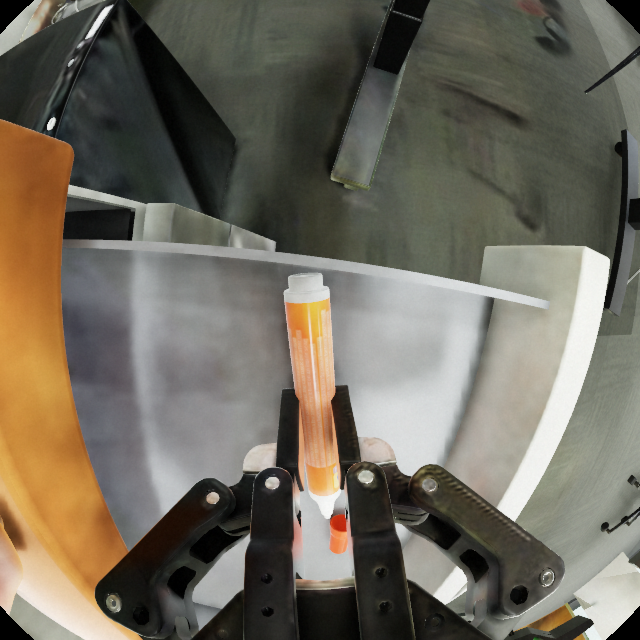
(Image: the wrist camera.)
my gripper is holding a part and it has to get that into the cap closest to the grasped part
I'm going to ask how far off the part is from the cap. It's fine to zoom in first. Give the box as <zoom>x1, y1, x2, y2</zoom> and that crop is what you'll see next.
<zoom>280, 460, 380, 560</zoom>
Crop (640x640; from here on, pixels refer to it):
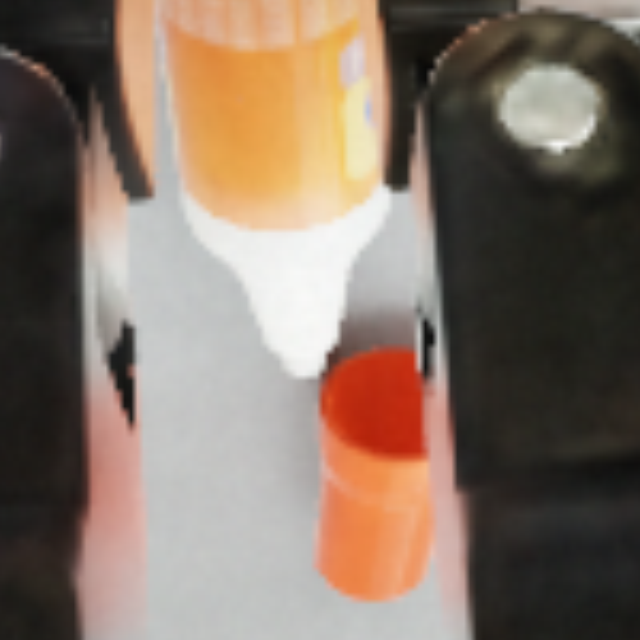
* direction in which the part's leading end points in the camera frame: [0.07, 0.96, 0.27]
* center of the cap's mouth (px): [399, 403]
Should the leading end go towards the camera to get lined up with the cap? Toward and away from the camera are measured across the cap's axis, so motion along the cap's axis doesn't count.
no
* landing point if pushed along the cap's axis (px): [296, 434]
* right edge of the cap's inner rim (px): [470, 410]
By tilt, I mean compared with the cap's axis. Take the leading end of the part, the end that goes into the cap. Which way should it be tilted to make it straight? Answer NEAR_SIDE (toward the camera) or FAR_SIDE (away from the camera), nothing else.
NEAR_SIDE
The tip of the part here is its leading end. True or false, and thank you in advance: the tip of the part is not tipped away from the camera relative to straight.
False
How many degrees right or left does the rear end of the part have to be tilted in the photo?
7° right.
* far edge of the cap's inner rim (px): [405, 354]
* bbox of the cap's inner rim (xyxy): [329, 353, 469, 455]
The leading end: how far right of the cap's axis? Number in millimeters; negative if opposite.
-8.7
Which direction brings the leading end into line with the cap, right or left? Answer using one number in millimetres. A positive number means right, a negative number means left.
+8.7
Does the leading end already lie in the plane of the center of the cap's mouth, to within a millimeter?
no
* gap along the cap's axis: 10.2 mm
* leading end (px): [304, 365]
